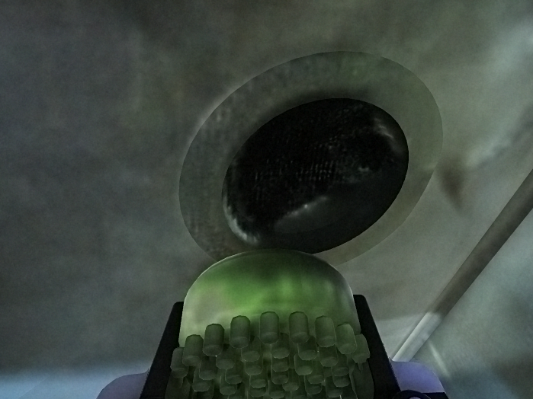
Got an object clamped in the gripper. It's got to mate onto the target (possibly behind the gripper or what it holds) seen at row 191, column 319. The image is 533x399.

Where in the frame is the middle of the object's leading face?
[269, 298]
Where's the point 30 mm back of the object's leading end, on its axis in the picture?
[272, 381]
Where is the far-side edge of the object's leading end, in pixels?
[288, 335]
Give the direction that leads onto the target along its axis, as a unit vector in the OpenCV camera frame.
[-0.26, -0.61, 0.75]
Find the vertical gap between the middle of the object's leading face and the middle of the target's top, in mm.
30.7 mm
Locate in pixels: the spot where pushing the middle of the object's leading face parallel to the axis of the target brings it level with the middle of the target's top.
[254, 240]
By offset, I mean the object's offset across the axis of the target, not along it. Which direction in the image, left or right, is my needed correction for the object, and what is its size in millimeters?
Right, 34.9 mm
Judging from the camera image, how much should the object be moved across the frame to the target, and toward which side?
34.9 mm toward the right
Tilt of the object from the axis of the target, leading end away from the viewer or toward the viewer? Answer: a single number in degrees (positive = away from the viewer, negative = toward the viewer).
4
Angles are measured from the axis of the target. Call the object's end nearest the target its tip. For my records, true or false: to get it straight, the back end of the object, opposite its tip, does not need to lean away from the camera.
False
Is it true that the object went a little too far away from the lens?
Yes
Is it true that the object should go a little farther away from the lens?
No
